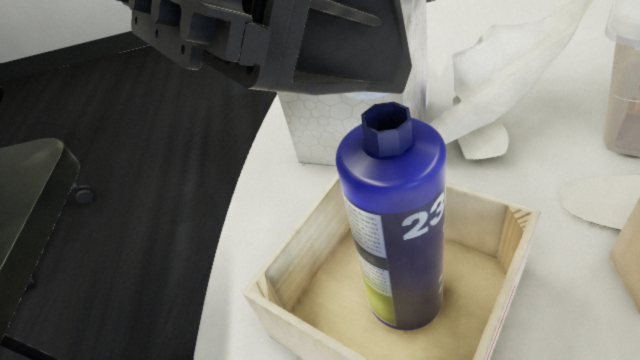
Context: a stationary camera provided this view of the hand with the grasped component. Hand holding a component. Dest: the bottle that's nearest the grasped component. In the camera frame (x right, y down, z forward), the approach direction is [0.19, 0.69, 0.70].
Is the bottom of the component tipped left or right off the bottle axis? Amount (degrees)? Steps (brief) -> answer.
Bottom at (371, 81)
10 mm back along its center line: (368, 61)
If it were straight, that would be at (369, 61)
The difference has a component of 1.0 px left
At about 2.42 px/mm, that's 1.0 / 2.42 = 0.4 mm
Its back end leans asin(0.4 / 10) = 2° that way, so its bottom points right
Final answer: Right, 2 degrees
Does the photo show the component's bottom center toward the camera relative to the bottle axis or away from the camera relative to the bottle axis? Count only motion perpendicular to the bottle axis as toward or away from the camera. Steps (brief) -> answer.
Bottom at (371, 81), bottle at (385, 116)
Gap along the axis ≈ 9.3 mm
Pushed straight on, it lands at (373, 99)
Its miss has a component of 18.4 px away from the camera
Scale that way ≈ 1.35 px/mm
Offset = 18.4 / 1.35 = 13.6 mm
Final answer: Away
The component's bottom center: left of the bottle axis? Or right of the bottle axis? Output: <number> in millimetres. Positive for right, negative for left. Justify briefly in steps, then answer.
Bottom at (371, 81), bottle at (385, 116)
Gap along the axis ≈ 9.3 mm
Pushed straight on, it lands at (373, 99)
Its miss has a component of 10.0 px left
Scale that way ≈ 2.31 px/mm
Offset = 10.0 / 2.31 = 4.3 mm
Final answer: -4.3
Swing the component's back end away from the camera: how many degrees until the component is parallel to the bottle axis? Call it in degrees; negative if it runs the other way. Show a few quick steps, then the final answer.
Bottom at (371, 81)
10 mm back along its center line: (368, 61)
If it were straight, that would be at (369, 61)
The difference has a component of 0.4 px away from the camera
At about 1.22 px/mm, that's 0.4 / 1.22 = 0.3 mm
Its back end leans asin(0.3 / 10) = 2° that way, so its bottom points toward the camera
Final answer: -2
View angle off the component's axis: 60 degrees
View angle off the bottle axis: 53 degrees
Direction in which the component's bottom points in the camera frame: [0.23, 0.71, 0.66]
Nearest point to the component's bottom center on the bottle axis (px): (383, 98)
